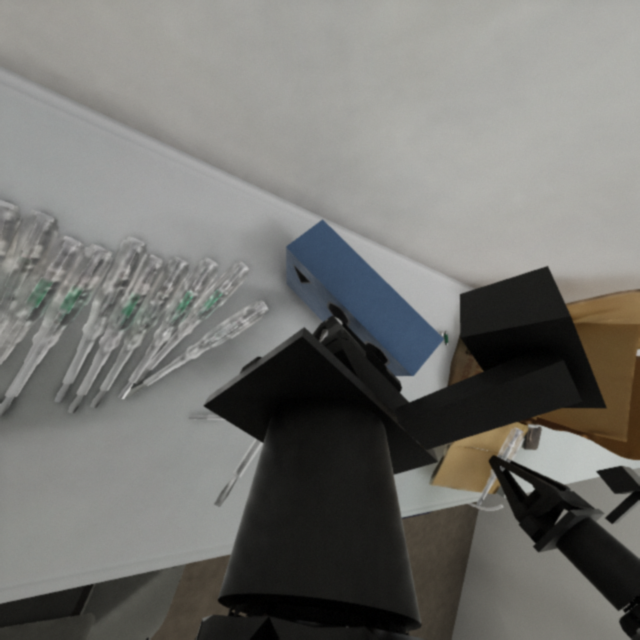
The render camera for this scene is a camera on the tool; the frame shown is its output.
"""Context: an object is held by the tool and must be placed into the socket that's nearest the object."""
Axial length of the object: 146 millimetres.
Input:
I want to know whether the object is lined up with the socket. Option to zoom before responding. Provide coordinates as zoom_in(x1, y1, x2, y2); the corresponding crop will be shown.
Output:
zoom_in(300, 260, 400, 360)
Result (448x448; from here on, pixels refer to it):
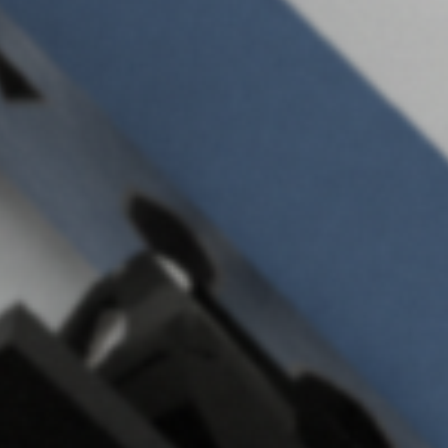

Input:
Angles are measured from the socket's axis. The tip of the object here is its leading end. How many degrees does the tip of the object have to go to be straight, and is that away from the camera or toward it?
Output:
10°, toward the camera

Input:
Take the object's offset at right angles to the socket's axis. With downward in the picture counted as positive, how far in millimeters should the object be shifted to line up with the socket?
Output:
-3.1 mm

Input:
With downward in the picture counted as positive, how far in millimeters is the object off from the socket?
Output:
+3.1 mm
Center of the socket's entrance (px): (172, 244)
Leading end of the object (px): (163, 274)
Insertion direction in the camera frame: [0.71, -0.65, 0.27]
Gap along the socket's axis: 5.5 mm
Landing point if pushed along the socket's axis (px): (182, 255)
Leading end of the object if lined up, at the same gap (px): (152, 262)
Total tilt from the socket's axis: 16°
